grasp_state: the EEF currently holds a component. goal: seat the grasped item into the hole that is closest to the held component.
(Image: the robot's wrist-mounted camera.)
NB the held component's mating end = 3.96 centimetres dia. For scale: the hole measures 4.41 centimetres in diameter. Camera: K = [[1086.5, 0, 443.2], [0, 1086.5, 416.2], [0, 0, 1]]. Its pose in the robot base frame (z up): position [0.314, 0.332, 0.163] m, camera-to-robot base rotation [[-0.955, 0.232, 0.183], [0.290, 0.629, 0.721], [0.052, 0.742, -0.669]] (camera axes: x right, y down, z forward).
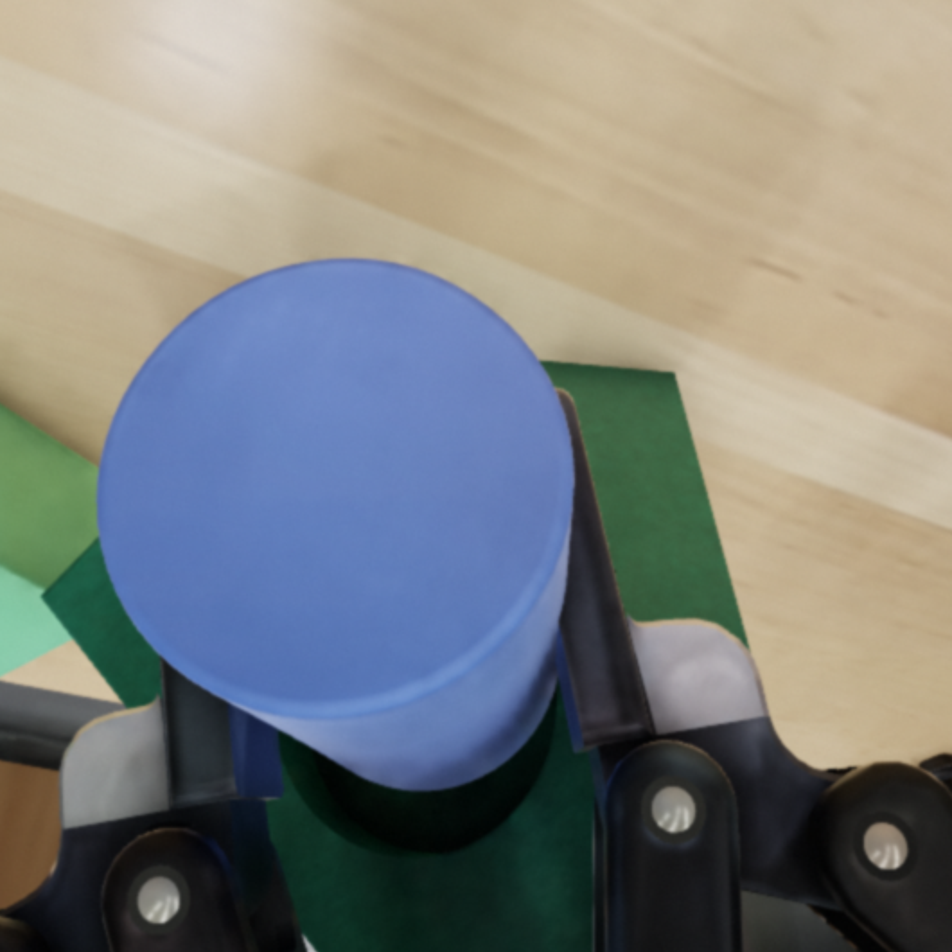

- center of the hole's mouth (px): (410, 697)
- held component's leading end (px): (422, 645)
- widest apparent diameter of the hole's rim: 308 px
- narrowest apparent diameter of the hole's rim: 281 px
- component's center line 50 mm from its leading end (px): (378, 542)
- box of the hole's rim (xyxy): [275, 549, 556, 857]
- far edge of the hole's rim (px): (283, 647)
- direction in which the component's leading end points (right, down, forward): [0.07, 0.40, 0.91]
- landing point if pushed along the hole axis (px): (436, 651)
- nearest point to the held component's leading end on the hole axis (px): (395, 692)
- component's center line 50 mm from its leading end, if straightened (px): (289, 583)
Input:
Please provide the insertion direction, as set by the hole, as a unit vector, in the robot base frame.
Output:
[0.00, 0.93, -0.36]
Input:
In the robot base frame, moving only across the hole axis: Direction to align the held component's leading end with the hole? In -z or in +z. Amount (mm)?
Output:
+z, 5.4 mm
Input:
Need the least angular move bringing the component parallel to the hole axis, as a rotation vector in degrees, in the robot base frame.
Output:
[-3, 4, 10]
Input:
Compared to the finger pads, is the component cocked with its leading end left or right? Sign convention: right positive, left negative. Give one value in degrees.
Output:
-1
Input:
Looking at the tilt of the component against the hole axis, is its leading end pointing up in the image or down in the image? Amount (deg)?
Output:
down, 8 degrees
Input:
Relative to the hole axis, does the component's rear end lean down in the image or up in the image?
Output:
up
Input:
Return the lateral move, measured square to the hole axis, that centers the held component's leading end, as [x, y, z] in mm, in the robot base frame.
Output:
[5.0, 2.1, 5.4]
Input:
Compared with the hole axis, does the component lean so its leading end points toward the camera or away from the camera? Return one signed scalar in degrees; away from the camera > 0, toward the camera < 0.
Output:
+8
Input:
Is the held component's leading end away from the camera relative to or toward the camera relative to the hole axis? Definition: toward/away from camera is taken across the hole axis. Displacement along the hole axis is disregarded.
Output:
toward
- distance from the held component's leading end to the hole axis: 7.6 mm
